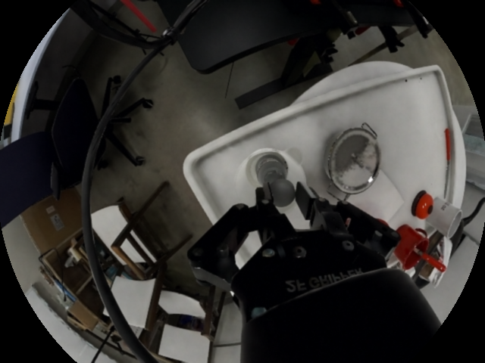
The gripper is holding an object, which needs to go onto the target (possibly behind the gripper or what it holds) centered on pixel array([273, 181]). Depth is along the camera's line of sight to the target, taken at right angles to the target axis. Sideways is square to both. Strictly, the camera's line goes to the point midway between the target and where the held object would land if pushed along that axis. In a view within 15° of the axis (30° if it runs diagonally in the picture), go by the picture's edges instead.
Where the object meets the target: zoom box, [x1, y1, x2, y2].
[230, 140, 330, 240]
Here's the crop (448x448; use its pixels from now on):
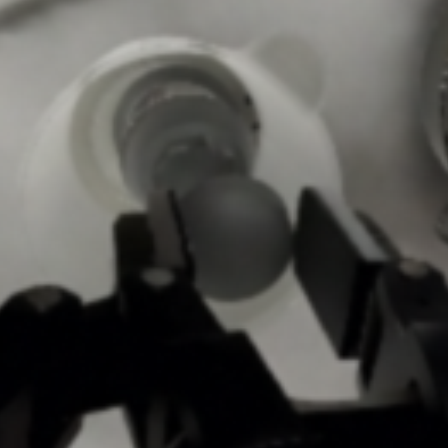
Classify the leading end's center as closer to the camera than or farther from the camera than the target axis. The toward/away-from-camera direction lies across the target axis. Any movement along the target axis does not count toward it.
farther
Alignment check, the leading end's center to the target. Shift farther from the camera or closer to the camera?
closer
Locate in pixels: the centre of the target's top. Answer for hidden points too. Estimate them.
(196, 184)
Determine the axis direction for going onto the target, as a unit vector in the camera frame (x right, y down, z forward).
[0.08, -0.29, 0.95]
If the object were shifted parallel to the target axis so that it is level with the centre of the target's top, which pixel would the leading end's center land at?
(215, 200)
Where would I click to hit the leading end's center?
(228, 234)
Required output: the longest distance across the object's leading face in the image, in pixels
127
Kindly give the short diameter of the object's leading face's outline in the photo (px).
111
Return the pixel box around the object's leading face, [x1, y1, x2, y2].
[164, 175, 289, 289]
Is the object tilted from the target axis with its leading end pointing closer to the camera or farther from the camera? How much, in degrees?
7° closer
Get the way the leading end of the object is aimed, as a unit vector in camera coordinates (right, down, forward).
[0.02, -0.39, 0.92]
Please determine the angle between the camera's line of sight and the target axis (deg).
18
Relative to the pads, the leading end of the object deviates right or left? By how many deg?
0°
